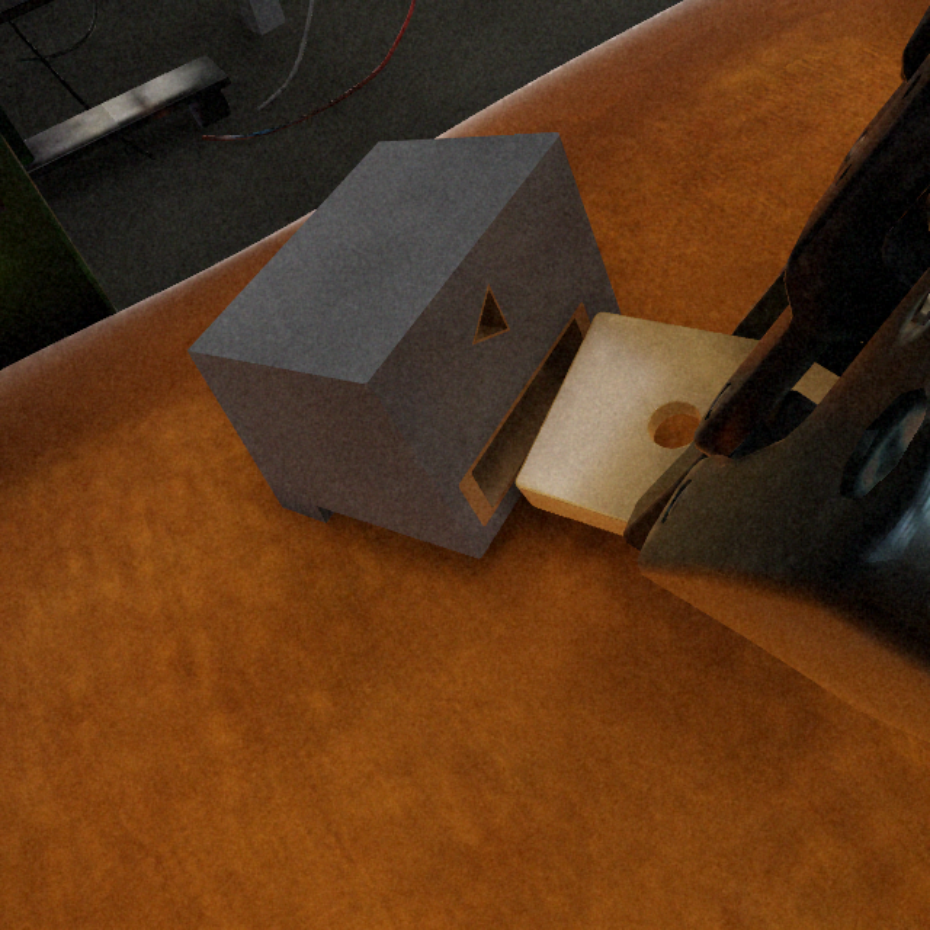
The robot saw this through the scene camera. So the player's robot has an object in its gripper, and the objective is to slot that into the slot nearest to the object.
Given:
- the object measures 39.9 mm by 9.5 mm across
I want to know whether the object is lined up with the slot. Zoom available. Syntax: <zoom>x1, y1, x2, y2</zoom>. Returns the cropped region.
<zoom>380, 250, 700, 570</zoom>
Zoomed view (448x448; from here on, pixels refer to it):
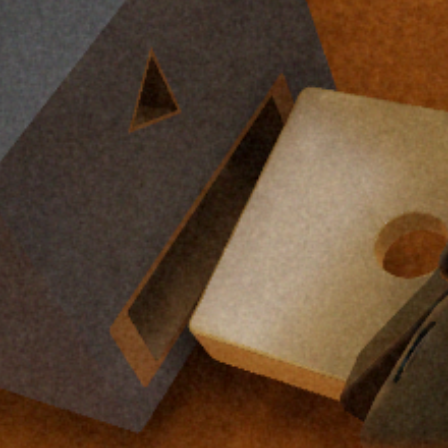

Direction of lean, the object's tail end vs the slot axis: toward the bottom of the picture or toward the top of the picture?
down

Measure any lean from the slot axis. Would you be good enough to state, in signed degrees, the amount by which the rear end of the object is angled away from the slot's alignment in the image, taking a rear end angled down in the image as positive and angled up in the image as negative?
+4°

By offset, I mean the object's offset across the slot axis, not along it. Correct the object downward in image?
Yes

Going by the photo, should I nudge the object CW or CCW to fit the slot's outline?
Nudge it 12° CW.

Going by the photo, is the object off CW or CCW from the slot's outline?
It's off 12° CCW.

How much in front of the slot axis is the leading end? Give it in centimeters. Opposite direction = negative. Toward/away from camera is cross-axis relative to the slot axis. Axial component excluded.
-0.42

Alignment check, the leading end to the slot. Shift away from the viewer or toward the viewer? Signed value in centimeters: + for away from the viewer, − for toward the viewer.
-0.42

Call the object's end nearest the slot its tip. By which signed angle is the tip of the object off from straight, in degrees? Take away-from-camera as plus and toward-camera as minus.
-5°

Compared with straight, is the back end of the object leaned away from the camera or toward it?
Away from the camera
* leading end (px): (255, 220)
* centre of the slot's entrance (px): (216, 224)
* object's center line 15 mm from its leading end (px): (352, 244)
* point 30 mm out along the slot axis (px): (413, 261)
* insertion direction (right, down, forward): [-0.77, -0.19, 0.61]
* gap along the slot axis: 0.36 cm
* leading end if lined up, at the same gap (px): (237, 228)
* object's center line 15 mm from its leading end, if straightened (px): (350, 236)
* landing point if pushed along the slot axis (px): (234, 216)
